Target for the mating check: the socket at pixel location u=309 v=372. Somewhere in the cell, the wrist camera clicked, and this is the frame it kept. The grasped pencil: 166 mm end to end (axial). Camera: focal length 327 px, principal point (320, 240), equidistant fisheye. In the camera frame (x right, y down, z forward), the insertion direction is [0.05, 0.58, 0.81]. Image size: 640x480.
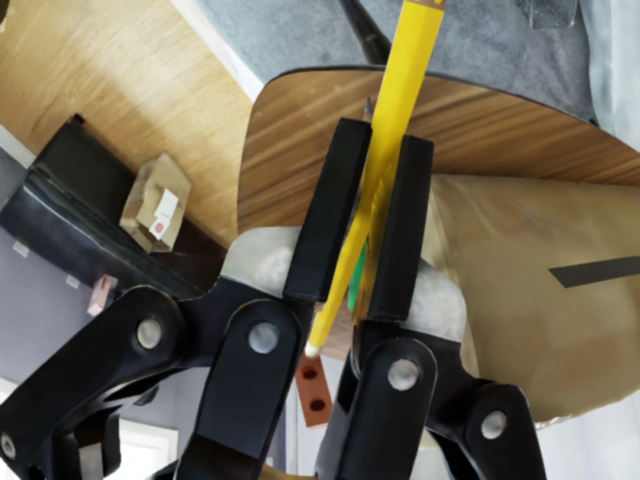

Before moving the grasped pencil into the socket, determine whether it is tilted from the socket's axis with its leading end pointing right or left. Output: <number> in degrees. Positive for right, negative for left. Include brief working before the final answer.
Leading end at (311, 354)
50 mm back along its center line: (328, 307)
If it were straight, that would be at (301, 317)
The difference has a component of 26.0 px right
At about 2.77 px/mm, that's 26.0 / 2.77 = 9.4 mm
Its tail end leans asin(9.4 / 50) = 11° that way, so its leading end points left
Answer: -11

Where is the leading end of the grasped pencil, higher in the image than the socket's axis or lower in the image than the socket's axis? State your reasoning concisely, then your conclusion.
Leading end at (311, 354), socket at (309, 372)
Gap along the axis ≈ 11.3 mm
Pushed straight in, it lands at (313, 360)
Its miss has a component of 12.2 px up in the image
Scale that way ≈ 1.81 px/mm
Offset = 12.2 / 1.81 = 6.7 mm
Answer: higher

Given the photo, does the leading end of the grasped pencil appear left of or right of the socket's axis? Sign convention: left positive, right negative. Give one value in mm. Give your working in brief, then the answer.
Leading end at (311, 354), socket at (309, 372)
Gap along the axis ≈ 11.3 mm
Pushed straight in, it lands at (313, 360)
Its miss has a component of 3.9 px right
Scale that way ≈ 1.91 px/mm
Offset = 3.9 / 1.91 = 2.0 mm
Answer: -2.0

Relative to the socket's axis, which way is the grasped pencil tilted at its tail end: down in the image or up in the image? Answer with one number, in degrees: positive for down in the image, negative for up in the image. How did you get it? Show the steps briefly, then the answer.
Leading end at (311, 354)
50 mm back along its center line: (328, 307)
If it were straight, that would be at (301, 317)
The difference has a component of 10.7 px up in the image
At about 2.53 px/mm, that's 10.7 / 2.53 = 4.2 mm
Its tail end leans asin(4.2 / 50) = 5° that way, so its leading end points down in the image
Answer: -5
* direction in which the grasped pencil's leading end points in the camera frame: [-0.14, 0.64, 0.75]
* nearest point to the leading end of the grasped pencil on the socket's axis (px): (307, 367)
